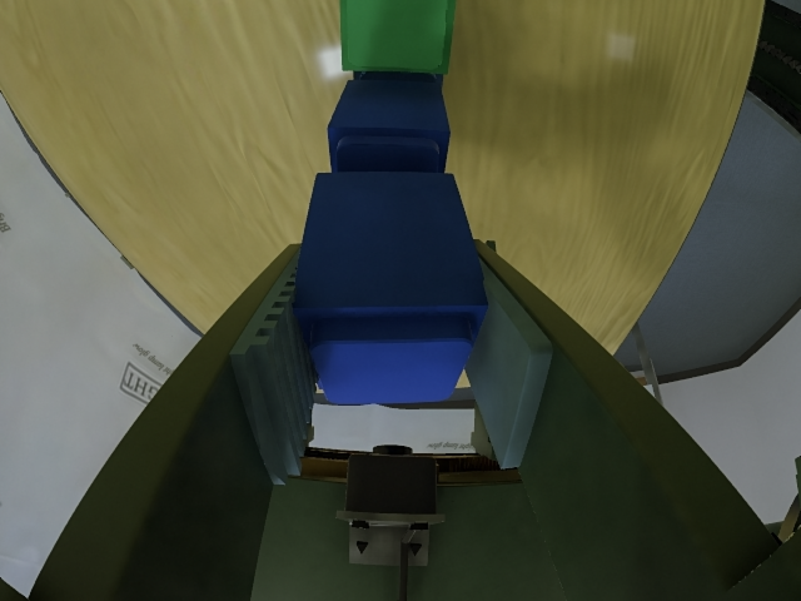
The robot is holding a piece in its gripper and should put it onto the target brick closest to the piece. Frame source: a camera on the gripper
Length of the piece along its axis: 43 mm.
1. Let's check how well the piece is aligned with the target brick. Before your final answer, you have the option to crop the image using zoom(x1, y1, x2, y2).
zoom(250, 80, 580, 410)
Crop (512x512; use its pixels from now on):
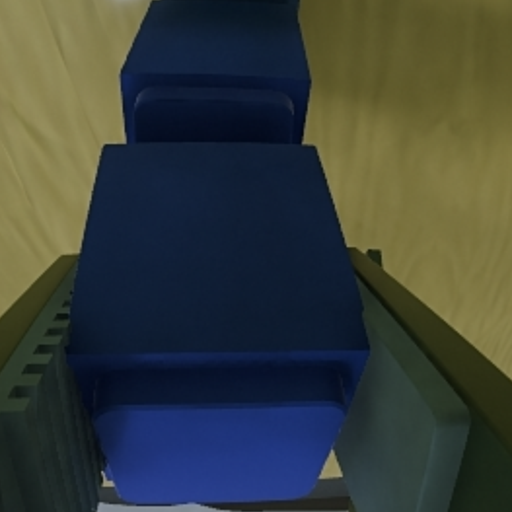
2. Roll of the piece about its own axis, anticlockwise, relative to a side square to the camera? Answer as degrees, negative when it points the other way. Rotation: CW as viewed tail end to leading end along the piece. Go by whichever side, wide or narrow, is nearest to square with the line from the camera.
-3
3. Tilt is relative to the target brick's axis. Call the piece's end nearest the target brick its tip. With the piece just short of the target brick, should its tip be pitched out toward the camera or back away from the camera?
Out toward the camera
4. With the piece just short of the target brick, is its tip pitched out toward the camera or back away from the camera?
Back away from the camera
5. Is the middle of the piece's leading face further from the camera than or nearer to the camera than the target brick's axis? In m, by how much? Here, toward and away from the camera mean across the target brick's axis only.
0.004 m further
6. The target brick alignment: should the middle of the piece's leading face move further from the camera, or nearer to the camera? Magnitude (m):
0.004 m nearer
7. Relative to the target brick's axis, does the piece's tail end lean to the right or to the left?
right
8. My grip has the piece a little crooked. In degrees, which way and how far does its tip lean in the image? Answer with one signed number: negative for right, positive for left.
4°
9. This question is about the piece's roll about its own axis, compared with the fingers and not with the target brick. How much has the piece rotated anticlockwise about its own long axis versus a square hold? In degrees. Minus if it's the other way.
-1
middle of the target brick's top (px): [211, 166]
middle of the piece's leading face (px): [207, 222]
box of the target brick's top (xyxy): [129, 98, 297, 226]
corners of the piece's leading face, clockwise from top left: [102, 143], [316, 144], [290, 287], [121, 289]
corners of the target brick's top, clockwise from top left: [129, 98], [297, 105], [280, 226], [140, 220]
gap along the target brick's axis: 0.011 m
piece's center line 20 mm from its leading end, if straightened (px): [200, 316]
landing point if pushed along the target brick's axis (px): [210, 183]
